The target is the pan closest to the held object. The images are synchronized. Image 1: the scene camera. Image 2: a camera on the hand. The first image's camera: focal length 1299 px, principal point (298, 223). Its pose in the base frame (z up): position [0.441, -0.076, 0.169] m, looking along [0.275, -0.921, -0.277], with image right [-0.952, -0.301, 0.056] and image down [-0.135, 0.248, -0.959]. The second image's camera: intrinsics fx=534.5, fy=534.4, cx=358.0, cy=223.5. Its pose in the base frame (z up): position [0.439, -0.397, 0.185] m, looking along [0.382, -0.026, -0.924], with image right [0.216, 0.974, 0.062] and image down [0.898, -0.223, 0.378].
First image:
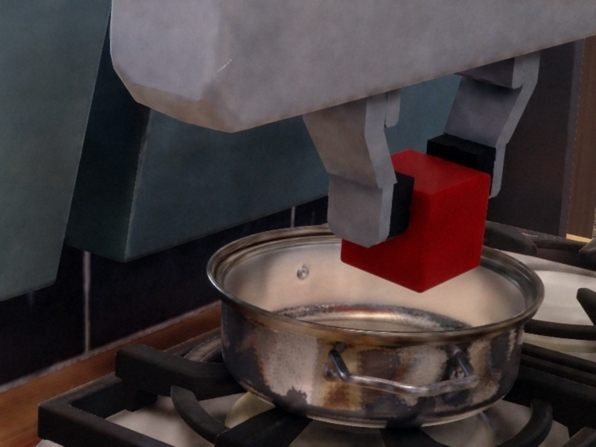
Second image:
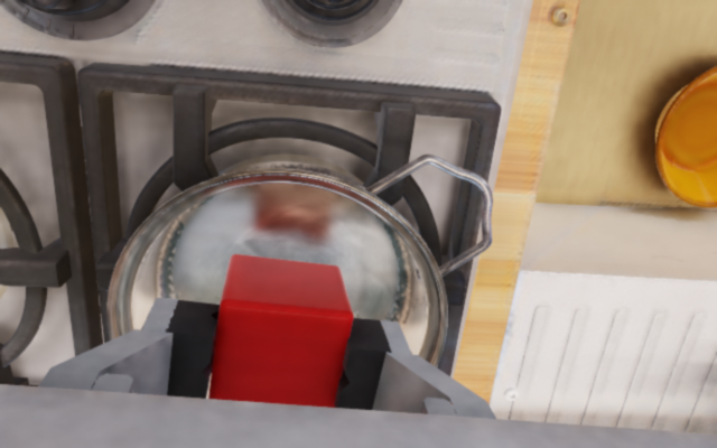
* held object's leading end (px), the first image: (409, 265)
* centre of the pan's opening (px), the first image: (374, 272)
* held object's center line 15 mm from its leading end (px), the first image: (415, 216)
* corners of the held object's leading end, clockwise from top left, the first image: (337, 262), (400, 237), (481, 267), (420, 296)
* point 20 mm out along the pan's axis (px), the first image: (379, 207)
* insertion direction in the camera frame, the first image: [-0.06, 0.96, 0.28]
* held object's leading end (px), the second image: (279, 307)
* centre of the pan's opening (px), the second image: (281, 331)
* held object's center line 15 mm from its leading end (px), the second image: (279, 335)
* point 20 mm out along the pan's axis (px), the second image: (276, 375)
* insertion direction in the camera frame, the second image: [-0.06, -0.38, 0.92]
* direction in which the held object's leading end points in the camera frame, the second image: [-0.14, -0.32, 0.94]
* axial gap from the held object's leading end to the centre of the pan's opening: 5 mm
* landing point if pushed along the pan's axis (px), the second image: (280, 298)
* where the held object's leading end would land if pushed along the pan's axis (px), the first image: (408, 280)

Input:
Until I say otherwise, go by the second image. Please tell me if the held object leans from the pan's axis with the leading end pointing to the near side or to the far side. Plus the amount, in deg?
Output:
far side, 4 degrees

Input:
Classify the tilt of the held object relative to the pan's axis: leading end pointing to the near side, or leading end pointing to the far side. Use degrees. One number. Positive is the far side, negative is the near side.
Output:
4

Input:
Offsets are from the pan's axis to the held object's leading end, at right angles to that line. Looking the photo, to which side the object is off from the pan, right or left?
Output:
Left

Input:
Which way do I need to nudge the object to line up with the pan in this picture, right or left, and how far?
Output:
Right, 2 mm

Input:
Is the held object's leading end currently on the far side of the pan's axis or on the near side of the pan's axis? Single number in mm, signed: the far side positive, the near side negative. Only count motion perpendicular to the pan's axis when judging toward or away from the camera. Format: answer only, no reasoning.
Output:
-11

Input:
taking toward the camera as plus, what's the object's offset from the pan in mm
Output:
+11 mm

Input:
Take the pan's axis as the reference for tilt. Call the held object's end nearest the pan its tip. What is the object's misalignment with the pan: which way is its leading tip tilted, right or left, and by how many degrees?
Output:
Left, 4 degrees

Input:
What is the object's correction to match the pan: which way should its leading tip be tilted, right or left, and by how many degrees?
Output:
Right, 4 degrees

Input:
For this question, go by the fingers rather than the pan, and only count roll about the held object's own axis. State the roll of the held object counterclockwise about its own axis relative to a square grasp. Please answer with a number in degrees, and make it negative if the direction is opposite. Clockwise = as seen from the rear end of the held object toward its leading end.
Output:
0
